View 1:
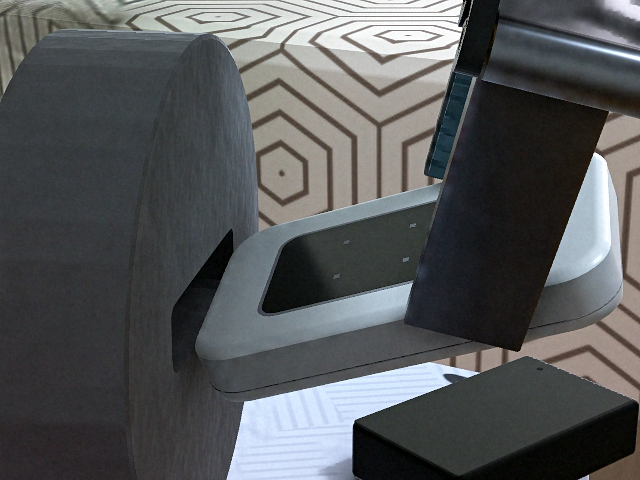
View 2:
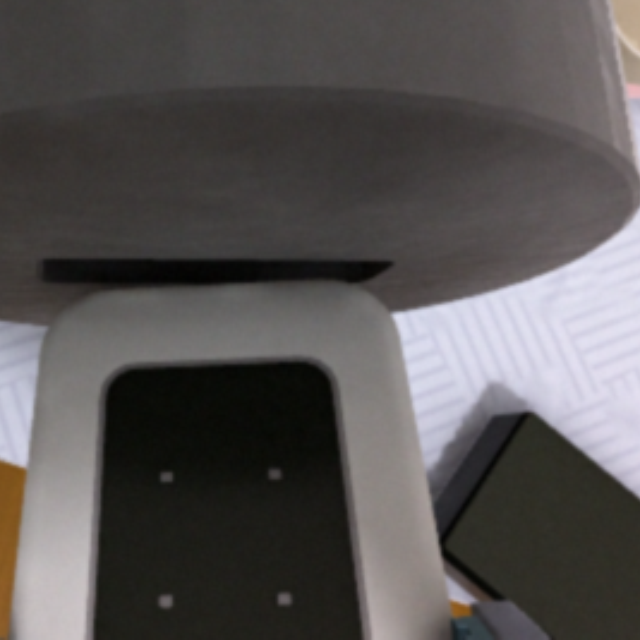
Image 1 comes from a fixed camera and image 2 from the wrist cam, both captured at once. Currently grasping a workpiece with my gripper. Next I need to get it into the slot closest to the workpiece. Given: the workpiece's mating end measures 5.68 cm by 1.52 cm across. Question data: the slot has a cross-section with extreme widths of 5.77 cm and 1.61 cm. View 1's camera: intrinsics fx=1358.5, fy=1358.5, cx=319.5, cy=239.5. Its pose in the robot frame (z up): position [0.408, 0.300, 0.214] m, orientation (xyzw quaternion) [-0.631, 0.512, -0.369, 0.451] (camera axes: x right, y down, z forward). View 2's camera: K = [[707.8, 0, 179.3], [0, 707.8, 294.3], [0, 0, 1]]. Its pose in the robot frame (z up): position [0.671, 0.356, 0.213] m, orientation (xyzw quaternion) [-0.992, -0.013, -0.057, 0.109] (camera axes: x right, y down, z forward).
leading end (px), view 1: (222, 317)
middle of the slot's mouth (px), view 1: (205, 296)
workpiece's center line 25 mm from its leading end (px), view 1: (321, 293)
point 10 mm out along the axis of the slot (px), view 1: (247, 299)
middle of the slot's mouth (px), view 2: (213, 272)
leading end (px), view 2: (215, 300)
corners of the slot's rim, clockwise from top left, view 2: (30, 258), (401, 260), (363, 284), (38, 283)
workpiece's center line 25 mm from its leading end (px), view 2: (220, 440)
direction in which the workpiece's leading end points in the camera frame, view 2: [0.00, -0.85, 0.52]
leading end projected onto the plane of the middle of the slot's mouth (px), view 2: (215, 280)
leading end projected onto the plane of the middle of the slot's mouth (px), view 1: (207, 316)
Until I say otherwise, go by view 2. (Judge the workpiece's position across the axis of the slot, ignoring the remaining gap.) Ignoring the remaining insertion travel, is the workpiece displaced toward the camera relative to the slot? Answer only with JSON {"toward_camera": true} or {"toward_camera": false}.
{"toward_camera": false}
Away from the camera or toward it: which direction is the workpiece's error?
Away from the camera.
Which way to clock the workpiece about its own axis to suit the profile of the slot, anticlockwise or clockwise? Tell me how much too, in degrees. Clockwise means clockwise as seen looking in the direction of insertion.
clockwise, 11 deg
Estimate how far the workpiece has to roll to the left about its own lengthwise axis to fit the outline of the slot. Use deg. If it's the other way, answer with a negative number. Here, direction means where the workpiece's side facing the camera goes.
-11
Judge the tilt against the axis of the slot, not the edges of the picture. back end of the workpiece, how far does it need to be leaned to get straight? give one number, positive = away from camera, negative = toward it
+19°
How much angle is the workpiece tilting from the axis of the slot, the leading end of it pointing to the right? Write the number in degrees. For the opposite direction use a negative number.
0
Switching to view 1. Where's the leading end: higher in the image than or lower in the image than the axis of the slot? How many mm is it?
lower, 4.7 mm
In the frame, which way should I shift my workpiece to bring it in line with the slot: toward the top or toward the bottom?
top
